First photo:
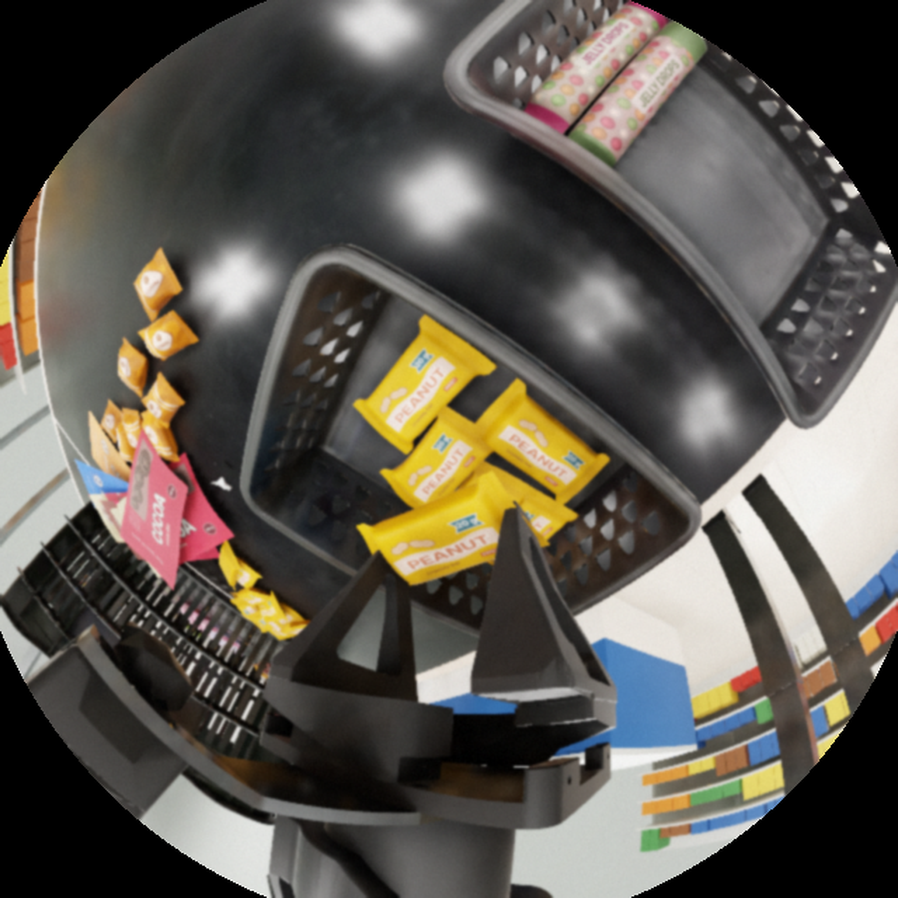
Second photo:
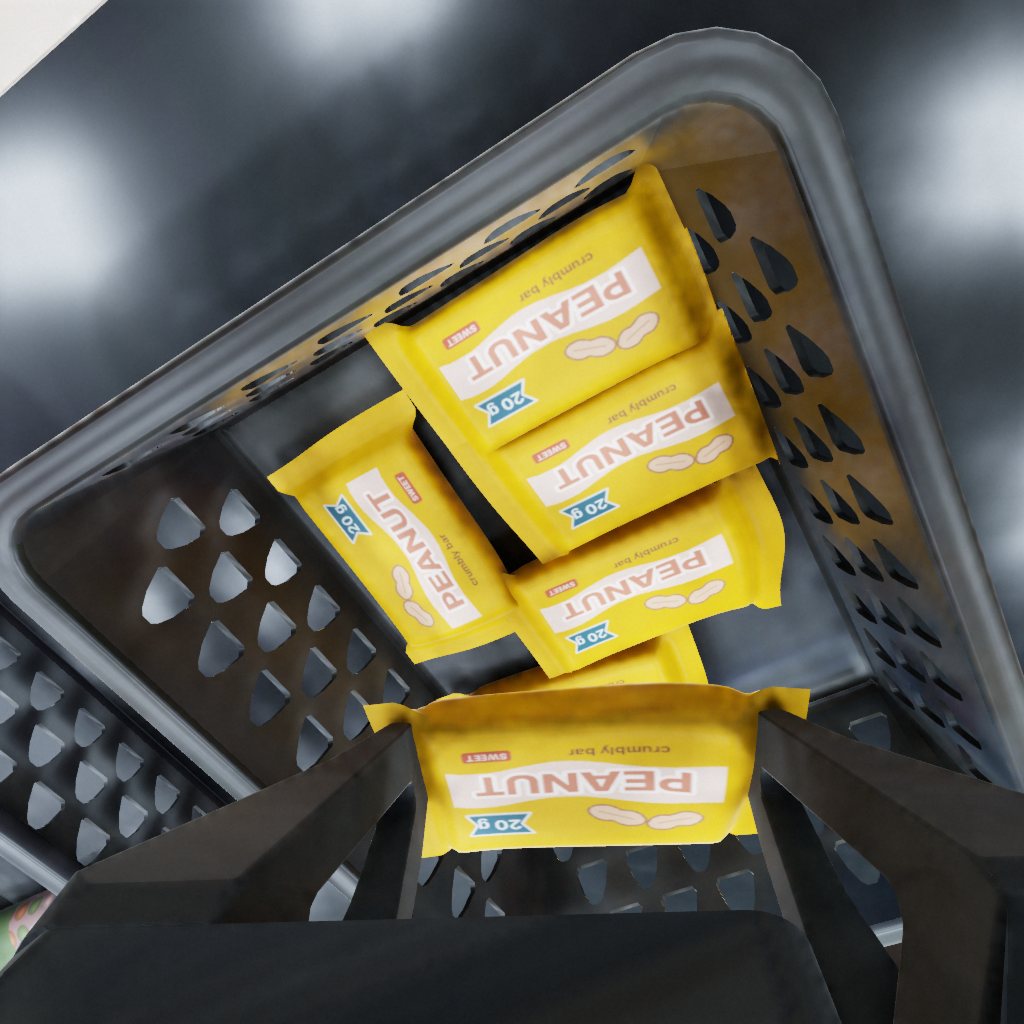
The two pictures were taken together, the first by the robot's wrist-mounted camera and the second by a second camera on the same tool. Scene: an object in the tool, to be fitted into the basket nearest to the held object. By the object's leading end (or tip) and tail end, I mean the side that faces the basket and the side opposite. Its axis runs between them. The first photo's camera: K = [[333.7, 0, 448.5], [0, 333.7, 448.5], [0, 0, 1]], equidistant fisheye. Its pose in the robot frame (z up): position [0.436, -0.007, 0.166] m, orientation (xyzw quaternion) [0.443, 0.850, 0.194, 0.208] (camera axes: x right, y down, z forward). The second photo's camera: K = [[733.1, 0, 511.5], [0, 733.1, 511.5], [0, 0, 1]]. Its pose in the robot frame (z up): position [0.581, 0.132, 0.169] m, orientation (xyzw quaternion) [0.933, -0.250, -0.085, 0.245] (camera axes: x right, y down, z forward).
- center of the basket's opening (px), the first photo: [443, 523]
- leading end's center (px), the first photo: [446, 529]
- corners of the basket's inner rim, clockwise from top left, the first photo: [319, 253], [697, 525], [506, 644], [245, 501]
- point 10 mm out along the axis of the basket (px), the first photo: [438, 539]
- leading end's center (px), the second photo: [583, 744]
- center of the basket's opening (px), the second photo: [591, 735]
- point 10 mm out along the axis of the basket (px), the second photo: [594, 775]
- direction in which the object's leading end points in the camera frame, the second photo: [0.06, -0.50, 0.87]
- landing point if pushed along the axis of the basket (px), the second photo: [582, 731]
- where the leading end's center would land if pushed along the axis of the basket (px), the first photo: [447, 524]

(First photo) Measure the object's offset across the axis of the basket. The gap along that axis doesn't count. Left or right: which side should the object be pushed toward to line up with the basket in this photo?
left

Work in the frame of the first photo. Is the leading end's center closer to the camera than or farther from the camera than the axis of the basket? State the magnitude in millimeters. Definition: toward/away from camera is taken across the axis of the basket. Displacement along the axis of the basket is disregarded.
0.4 mm closer

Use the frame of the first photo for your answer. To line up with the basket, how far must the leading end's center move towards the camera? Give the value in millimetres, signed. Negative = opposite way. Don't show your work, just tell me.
-0.4

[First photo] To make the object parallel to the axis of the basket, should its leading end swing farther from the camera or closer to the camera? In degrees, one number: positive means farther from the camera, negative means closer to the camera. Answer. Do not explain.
-1

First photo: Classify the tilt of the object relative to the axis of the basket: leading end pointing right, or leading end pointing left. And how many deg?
1° left

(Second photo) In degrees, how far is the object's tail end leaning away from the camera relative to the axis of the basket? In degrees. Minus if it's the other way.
0
